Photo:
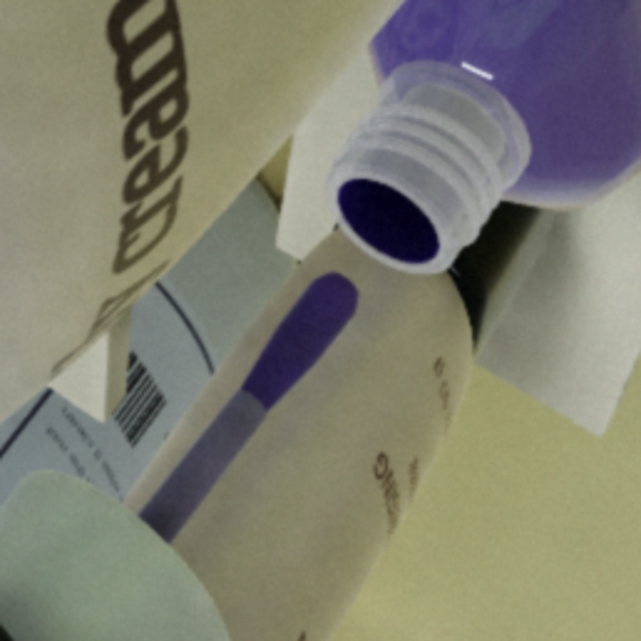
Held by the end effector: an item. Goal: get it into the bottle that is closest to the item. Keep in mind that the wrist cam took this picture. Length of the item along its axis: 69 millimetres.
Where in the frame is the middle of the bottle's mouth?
(386, 222)
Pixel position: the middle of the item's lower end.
(342, 286)
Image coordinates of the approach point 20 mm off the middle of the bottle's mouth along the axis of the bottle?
(265, 400)
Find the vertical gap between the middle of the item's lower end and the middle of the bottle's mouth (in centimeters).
1.27
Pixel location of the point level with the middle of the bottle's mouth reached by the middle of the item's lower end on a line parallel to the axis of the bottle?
(419, 173)
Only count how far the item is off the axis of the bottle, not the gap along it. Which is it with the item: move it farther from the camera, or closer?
Move it farther from the camera, 8.3 mm.
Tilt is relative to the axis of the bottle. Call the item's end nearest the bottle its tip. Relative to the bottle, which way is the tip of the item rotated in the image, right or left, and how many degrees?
Right, 3 degrees
